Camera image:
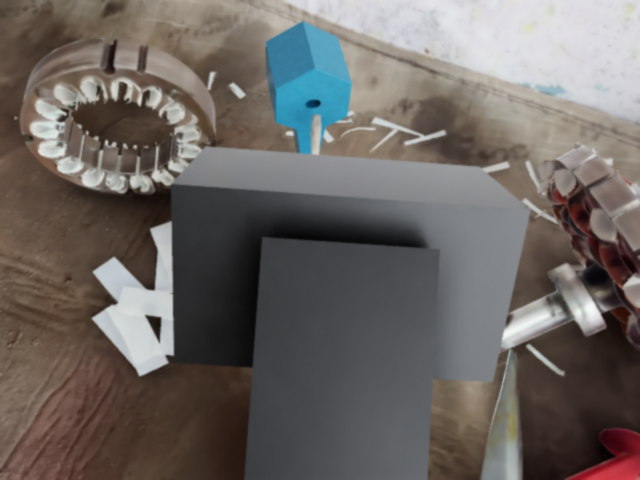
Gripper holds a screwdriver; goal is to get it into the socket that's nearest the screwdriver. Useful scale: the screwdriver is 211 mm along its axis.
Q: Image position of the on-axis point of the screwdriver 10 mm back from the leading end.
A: (315, 130)

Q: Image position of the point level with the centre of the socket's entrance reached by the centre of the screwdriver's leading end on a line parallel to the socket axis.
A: (313, 100)

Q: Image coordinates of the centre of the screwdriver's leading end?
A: (316, 114)

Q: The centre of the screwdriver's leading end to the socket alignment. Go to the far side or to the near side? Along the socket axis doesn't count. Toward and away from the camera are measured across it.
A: far side

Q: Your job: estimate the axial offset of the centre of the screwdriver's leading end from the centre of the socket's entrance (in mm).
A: 9.6

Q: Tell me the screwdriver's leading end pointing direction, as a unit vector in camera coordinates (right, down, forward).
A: [0.03, -0.85, 0.52]

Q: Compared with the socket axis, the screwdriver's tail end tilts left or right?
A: left
